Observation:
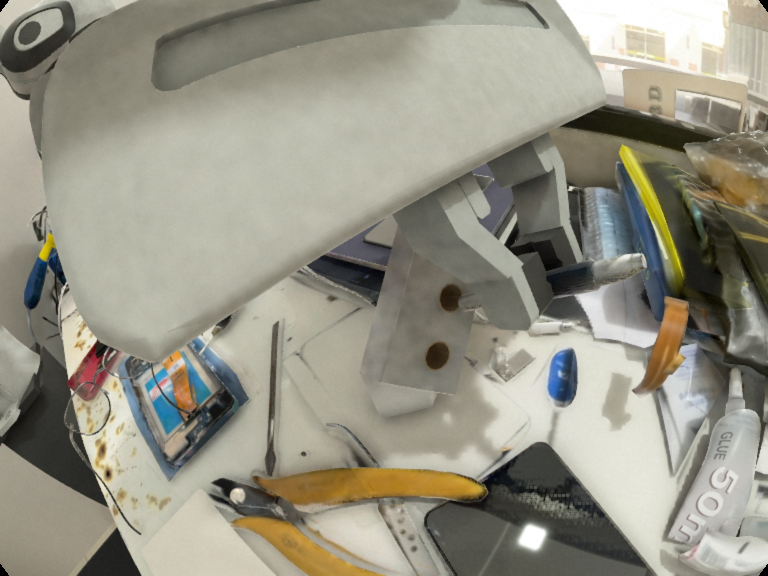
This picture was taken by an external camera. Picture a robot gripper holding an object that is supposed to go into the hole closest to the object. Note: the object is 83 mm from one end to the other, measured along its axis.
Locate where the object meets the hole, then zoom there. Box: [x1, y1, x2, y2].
[410, 260, 510, 360]
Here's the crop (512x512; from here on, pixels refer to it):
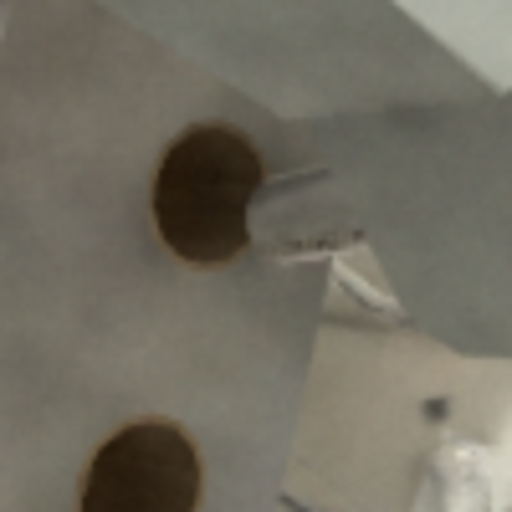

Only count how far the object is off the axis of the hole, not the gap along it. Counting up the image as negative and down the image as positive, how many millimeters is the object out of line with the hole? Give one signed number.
+2 mm

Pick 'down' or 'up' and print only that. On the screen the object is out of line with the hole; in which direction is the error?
down
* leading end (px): (275, 221)
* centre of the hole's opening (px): (210, 196)
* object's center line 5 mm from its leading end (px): (310, 214)
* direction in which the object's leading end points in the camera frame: [-0.36, 0.16, 0.92]
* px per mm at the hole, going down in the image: 11.1
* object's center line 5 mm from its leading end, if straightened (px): (314, 221)
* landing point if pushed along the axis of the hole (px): (210, 222)
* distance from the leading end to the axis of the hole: 2 mm
